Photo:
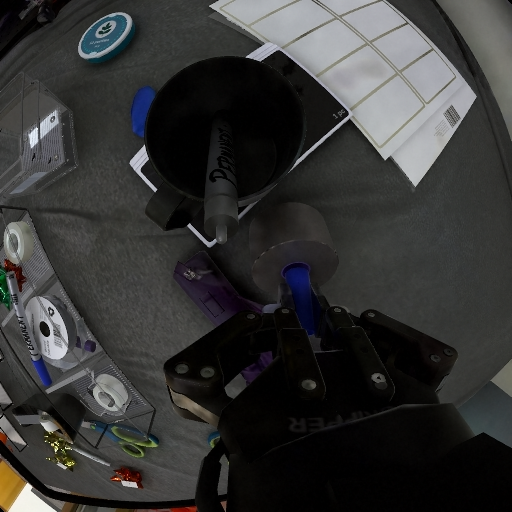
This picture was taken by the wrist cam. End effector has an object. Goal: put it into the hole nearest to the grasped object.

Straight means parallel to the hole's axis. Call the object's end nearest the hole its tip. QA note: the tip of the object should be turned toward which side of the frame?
Left
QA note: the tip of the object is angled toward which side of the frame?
Right
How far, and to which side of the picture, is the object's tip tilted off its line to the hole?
4° to the right
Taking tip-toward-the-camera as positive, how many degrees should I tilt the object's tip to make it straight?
-4 degrees
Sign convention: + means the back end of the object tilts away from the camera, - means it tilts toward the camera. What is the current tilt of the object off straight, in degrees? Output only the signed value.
+4
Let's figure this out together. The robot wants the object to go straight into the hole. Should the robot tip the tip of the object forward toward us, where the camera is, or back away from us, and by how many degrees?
Back away from us, 4 degrees.
